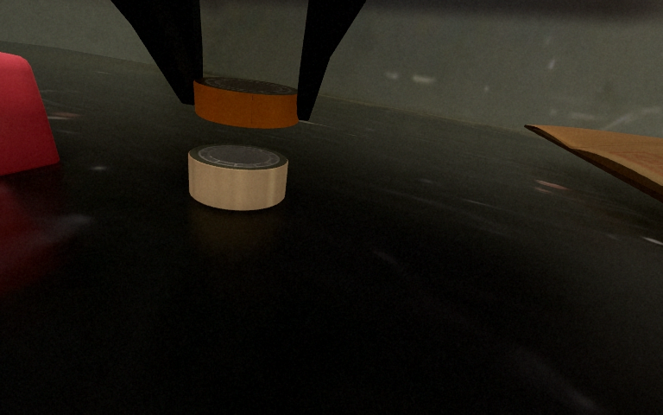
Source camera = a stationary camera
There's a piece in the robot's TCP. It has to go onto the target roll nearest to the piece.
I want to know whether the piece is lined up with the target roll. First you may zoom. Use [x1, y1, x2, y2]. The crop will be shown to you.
[120, 30, 350, 260]
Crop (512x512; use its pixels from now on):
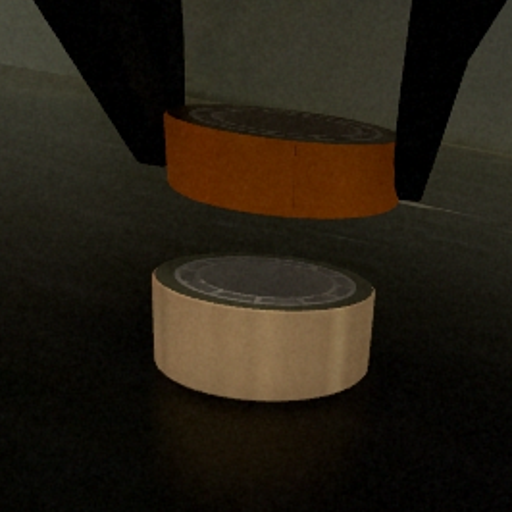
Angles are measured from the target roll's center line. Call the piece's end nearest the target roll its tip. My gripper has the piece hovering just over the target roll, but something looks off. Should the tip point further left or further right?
Further left.
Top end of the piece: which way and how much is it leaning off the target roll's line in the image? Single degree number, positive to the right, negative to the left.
-1.6°
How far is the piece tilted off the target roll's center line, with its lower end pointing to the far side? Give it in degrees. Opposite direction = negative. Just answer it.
3.7
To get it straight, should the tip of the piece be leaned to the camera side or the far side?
Lean it 3.7° to the camera side.
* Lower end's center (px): [288, 189]
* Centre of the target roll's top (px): [268, 278]
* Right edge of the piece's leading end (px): [397, 199]
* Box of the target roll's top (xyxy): [153, 252, 375, 312]
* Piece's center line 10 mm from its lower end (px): [289, 135]
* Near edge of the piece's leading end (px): [288, 217]
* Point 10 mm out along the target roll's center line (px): [270, 227]
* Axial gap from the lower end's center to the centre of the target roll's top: 0.0171 m
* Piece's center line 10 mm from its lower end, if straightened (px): [290, 135]
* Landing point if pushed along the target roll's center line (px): [284, 276]
